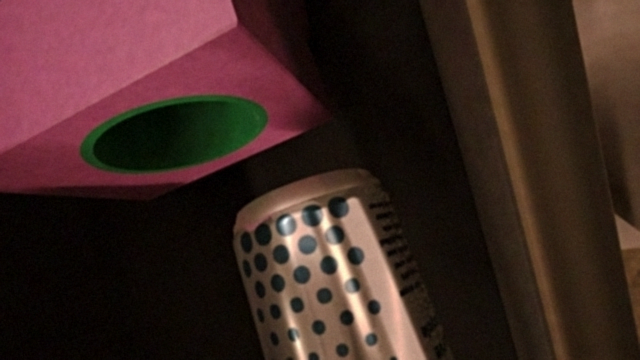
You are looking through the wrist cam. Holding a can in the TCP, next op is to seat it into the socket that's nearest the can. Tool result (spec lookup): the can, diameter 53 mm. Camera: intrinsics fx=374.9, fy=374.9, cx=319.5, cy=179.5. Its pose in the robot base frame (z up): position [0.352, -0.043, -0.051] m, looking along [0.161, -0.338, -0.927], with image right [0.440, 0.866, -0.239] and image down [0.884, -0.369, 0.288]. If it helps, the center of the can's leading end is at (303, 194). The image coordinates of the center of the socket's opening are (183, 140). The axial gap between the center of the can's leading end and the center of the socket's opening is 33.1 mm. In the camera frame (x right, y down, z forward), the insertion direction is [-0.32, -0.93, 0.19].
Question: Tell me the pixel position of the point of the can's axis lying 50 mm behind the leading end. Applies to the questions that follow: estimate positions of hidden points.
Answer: (355, 346)
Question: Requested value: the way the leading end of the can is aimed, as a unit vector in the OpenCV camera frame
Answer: [-0.32, -0.92, 0.21]
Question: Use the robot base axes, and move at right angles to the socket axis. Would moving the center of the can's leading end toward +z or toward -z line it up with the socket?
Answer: +z
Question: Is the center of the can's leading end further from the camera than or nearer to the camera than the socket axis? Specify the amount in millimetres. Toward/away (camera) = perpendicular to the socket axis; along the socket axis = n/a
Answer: nearer, 8.7 mm
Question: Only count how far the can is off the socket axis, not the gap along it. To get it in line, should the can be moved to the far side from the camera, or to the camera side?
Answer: To the far side from the camera, 8.7 mm.
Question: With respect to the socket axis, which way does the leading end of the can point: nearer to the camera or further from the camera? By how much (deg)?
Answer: further, 1 deg
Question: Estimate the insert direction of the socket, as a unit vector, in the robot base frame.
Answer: [-0.93, 0.00, -0.36]
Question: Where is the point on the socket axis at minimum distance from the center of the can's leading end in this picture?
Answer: (207, 228)
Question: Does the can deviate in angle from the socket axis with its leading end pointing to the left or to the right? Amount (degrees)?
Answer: 0 deg
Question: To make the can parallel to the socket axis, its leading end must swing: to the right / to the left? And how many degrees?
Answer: 0 deg
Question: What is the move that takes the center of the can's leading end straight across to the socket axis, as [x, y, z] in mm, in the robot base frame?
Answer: [-3.6, -33.2, 9.2]
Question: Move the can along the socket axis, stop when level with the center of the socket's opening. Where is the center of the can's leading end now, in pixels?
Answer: (273, 106)
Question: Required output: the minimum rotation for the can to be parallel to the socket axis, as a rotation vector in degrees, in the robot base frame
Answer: [0, 1, -1]
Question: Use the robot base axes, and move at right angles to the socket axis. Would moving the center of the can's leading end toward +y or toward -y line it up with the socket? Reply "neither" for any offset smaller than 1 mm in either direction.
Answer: -y
